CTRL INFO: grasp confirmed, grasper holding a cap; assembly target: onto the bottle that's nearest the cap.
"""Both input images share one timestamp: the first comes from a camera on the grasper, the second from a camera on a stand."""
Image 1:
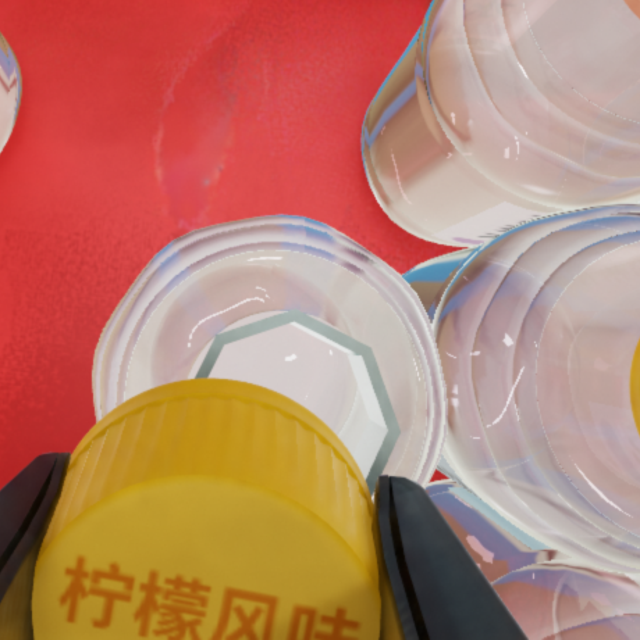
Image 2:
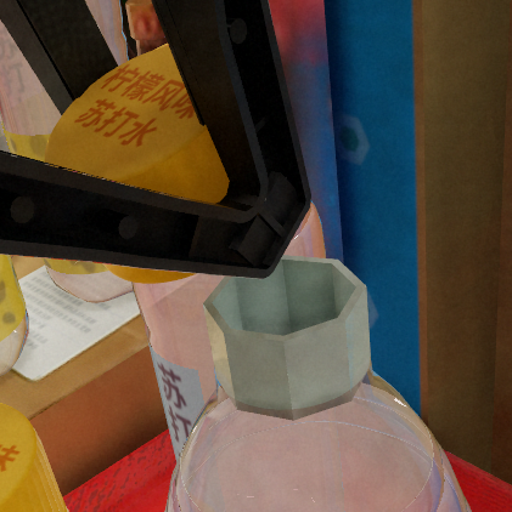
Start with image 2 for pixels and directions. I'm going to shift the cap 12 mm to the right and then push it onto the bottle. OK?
Not yet. Swing the cap's tail end 14° to the right and 11° further from the camera, pivoting on its leading end. Then make that move, and push it straight on.
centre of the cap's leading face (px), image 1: (212, 533)
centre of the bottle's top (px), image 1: (289, 422)
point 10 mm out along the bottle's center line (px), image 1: (294, 431)
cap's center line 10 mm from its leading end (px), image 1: (207, 593)
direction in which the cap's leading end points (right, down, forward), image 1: [0.06, -0.10, 0.99]
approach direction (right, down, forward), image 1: [0.02, 0.21, 0.98]
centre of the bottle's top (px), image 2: (282, 295)
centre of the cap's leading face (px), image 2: (188, 206)
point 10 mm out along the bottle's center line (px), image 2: (276, 241)
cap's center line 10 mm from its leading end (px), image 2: (161, 157)
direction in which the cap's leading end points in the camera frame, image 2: [0.47, 0.60, 0.65]
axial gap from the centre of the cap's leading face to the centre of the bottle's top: 18 mm
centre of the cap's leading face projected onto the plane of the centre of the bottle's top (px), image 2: (207, 307)
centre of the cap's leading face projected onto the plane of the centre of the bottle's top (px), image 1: (215, 502)
